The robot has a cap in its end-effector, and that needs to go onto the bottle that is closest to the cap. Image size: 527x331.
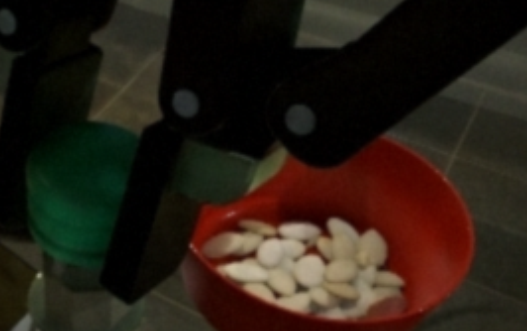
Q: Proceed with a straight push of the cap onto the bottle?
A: Yes. It's lined up and straight, so guide it straight on.
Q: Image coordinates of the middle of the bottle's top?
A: (88, 256)
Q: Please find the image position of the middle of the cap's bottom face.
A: (90, 219)
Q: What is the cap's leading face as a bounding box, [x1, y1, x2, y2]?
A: [28, 175, 154, 268]
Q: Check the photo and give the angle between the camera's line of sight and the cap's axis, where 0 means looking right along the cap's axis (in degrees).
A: 43
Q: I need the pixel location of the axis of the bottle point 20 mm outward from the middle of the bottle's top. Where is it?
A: (90, 189)
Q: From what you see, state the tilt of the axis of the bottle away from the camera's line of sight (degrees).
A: 41
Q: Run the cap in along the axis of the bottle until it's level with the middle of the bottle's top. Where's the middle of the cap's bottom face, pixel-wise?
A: (89, 257)
